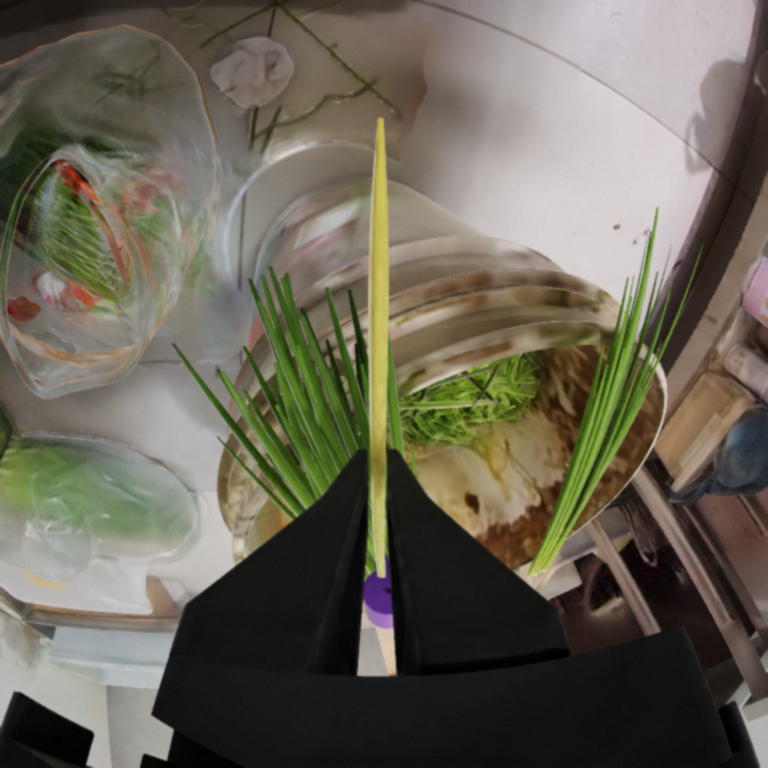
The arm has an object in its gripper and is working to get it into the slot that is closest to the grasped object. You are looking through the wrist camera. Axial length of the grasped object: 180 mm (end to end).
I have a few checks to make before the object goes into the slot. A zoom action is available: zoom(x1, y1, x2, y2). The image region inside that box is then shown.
zoom(340, 530, 440, 630)
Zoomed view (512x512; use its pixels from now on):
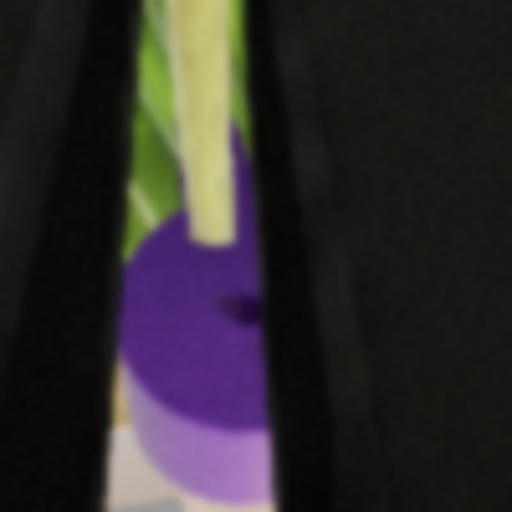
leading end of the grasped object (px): (213, 243)
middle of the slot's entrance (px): (245, 310)
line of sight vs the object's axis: 21 degrees
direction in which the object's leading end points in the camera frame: [0.00, 0.76, 0.65]
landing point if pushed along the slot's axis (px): (213, 261)
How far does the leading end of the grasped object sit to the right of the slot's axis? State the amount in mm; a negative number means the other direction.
-3
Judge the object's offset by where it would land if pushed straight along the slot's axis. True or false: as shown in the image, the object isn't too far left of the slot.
False
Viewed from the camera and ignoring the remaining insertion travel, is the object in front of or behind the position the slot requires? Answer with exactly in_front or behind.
behind
